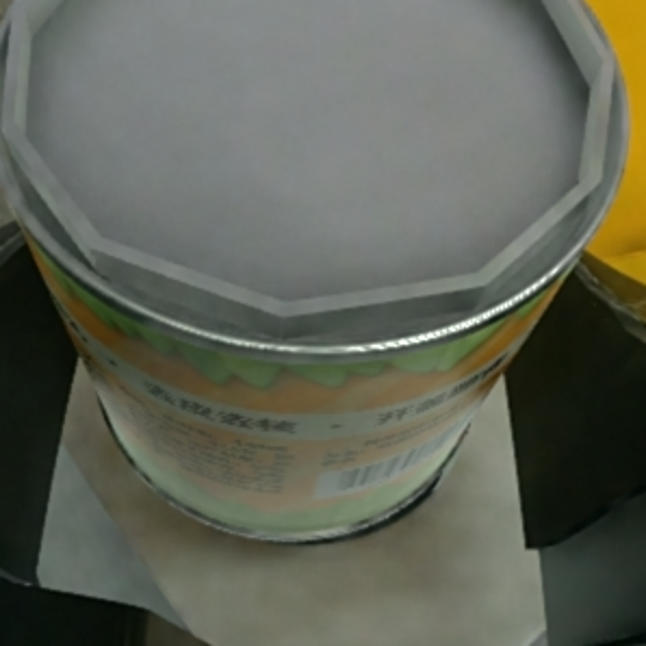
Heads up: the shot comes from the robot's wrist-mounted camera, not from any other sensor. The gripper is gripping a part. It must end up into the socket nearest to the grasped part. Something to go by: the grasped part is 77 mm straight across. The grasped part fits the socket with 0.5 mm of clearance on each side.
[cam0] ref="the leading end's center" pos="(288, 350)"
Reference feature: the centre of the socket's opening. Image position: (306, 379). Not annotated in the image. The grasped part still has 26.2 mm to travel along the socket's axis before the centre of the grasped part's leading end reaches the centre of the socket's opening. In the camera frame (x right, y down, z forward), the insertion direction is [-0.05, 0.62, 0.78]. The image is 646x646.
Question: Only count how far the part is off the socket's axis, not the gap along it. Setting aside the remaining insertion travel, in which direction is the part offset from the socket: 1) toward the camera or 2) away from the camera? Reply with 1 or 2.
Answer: 1

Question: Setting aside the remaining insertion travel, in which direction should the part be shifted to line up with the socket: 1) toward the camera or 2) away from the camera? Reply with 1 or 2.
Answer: 2

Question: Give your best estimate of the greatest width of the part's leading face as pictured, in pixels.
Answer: 384

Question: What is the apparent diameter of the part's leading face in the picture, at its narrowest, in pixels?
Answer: 346

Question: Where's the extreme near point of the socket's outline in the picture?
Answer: (289, 544)

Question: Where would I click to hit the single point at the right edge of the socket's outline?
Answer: (472, 392)

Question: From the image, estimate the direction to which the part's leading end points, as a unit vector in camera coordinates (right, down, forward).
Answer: [-0.05, 0.62, 0.78]

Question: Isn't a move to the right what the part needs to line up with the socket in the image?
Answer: Yes

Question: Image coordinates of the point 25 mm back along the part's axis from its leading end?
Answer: (292, 290)

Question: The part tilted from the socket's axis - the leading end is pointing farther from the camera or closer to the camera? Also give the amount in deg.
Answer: 0°

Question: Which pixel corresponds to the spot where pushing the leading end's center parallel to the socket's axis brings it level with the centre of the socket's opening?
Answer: (284, 397)

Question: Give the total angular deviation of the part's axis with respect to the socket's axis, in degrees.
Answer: 0
